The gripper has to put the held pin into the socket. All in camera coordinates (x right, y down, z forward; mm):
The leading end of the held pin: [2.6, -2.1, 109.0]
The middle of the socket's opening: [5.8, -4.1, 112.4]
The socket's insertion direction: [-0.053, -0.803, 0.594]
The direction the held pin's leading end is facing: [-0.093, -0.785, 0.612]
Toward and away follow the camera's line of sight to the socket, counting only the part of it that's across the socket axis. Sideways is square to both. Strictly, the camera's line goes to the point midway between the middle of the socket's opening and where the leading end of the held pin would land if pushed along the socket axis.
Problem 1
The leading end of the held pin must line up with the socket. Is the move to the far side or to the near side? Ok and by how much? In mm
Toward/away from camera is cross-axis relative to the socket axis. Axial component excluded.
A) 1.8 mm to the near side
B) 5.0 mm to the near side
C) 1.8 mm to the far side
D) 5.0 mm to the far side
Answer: C
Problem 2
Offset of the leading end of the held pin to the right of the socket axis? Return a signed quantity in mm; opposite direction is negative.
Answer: -3.2
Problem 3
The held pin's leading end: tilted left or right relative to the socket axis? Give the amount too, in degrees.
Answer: Left, 2.4 deg
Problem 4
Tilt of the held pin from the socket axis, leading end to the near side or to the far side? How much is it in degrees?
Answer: Far side, 1.2 deg
